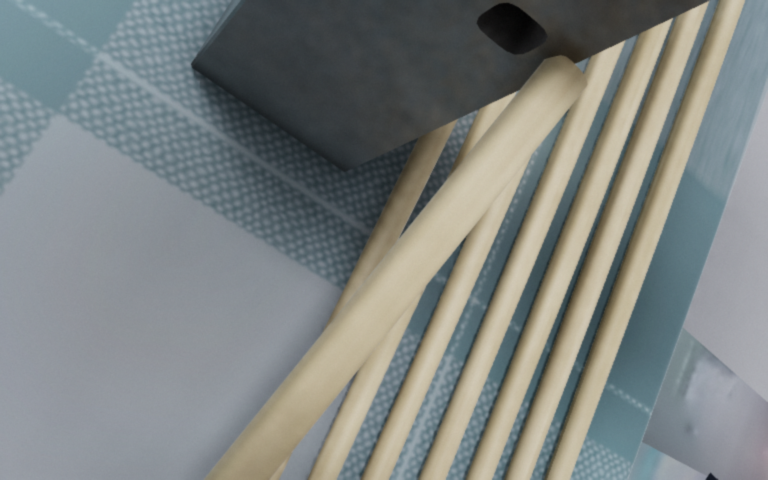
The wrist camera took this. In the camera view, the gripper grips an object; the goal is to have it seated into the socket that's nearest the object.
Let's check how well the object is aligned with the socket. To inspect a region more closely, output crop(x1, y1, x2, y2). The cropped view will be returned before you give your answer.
crop(430, 0, 750, 320)
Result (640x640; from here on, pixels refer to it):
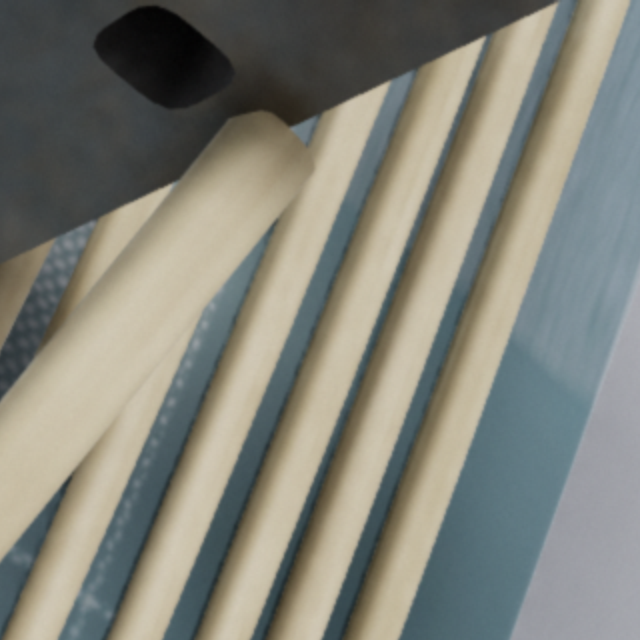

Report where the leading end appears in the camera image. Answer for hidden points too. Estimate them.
(276, 139)

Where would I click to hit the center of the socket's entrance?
(163, 59)

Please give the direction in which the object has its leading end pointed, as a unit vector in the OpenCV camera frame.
[0.63, -0.77, 0.12]

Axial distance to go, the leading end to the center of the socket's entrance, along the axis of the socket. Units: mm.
1.0 mm

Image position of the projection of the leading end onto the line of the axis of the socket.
(157, 71)

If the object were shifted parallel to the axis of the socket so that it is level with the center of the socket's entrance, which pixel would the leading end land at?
(281, 127)

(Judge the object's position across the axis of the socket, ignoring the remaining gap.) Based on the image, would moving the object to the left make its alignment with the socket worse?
No

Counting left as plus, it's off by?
-8.5 mm

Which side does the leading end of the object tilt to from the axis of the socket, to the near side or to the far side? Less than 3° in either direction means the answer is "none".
near side

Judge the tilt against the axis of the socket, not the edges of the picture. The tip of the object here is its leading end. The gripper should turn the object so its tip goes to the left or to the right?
So the tip goes to the left.

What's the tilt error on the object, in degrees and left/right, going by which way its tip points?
14° right

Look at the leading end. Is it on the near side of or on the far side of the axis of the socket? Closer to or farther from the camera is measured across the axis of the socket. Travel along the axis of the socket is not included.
far side

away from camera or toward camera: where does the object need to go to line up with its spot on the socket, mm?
toward camera, 1.7 mm

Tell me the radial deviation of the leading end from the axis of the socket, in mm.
8.7 mm
